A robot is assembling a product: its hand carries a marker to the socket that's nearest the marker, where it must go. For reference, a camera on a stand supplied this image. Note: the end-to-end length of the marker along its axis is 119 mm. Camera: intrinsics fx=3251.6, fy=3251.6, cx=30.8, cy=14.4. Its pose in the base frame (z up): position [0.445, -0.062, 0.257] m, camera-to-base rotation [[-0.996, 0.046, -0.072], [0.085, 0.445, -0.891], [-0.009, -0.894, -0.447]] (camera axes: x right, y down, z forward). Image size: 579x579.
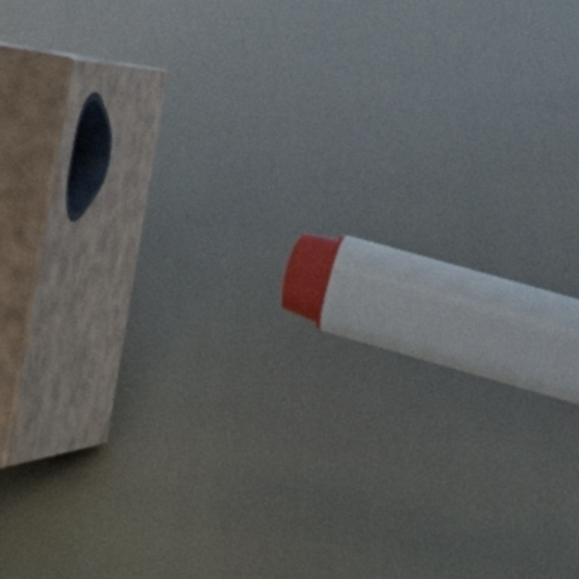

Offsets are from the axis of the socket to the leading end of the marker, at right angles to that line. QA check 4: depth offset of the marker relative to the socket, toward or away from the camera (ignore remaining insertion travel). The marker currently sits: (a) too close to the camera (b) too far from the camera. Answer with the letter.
a
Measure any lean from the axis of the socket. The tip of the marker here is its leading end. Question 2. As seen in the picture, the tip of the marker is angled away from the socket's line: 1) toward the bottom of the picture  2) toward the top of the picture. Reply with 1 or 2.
2
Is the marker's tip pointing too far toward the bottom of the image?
No
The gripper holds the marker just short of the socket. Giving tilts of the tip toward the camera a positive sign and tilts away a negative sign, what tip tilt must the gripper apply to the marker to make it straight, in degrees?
-3°
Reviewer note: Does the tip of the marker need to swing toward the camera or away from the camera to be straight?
The tip needs to swing 3° away from the camera.
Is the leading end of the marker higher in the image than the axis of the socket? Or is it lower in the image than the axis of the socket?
Lower
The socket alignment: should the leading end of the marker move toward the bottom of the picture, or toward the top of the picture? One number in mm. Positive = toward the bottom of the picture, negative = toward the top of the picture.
-9.5
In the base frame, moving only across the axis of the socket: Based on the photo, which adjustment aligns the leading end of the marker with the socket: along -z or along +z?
+z
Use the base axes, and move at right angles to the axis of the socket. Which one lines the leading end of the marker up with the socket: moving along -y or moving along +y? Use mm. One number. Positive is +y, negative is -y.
-7.1
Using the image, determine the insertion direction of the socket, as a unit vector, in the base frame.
[0.90, -0.44, 0.00]
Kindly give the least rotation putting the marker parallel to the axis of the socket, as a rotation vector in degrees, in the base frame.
[3, 5, 0]
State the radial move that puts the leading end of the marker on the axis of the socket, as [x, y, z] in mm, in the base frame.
[-3.5, -7.1, 6.4]
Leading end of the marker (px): [290, 269]
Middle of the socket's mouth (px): [89, 157]
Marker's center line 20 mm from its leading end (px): [442, 312]
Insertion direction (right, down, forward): [-0.93, -0.16, 0.33]
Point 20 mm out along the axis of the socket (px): [234, 183]
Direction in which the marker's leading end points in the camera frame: [-0.93, -0.25, 0.29]
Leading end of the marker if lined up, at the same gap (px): [310, 197]
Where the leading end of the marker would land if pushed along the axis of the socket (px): [67, 227]
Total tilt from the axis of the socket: 6°
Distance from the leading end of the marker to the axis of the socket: 10.1 mm
